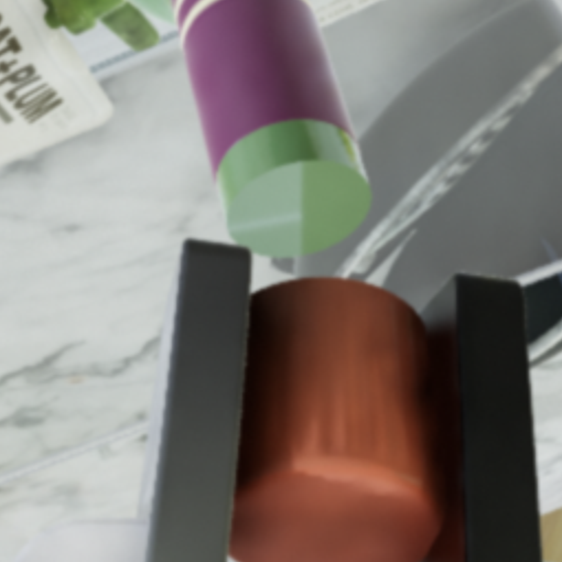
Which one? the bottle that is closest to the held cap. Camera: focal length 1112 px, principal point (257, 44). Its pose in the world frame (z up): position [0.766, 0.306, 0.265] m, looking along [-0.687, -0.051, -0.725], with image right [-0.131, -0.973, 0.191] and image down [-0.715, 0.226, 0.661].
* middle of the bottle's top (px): (299, 211)
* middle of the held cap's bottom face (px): (321, 344)
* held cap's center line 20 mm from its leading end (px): (328, 513)
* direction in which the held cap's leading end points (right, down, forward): [0.01, -0.62, 0.78]
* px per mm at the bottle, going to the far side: 4.5
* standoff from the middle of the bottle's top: 28 mm
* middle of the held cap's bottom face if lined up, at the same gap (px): (350, 390)
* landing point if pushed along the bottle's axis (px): (271, 161)
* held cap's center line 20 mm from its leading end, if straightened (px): (368, 517)
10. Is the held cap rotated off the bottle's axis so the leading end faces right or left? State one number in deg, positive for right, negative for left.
11
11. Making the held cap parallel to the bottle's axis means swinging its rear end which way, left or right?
right
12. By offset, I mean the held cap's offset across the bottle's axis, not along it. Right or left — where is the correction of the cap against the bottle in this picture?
Right
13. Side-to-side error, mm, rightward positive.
-2 mm
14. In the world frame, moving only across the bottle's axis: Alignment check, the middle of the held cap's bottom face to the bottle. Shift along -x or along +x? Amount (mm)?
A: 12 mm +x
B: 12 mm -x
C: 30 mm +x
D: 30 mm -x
B
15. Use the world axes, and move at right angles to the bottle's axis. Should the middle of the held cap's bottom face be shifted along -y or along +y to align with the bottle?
-y
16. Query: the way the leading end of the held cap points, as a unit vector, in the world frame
[-0.10, -0.19, -0.98]
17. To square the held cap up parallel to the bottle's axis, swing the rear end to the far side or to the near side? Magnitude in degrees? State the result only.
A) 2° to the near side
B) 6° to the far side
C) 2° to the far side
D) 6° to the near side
B
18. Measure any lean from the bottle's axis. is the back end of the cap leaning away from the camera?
no
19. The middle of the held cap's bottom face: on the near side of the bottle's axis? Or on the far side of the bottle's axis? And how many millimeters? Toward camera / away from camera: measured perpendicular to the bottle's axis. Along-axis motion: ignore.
near side, 12 mm
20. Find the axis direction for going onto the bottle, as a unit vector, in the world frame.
[0.00, 0.00, -1.00]
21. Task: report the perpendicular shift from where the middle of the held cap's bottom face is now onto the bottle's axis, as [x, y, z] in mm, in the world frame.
[-11.6, -2.5, 0.0]
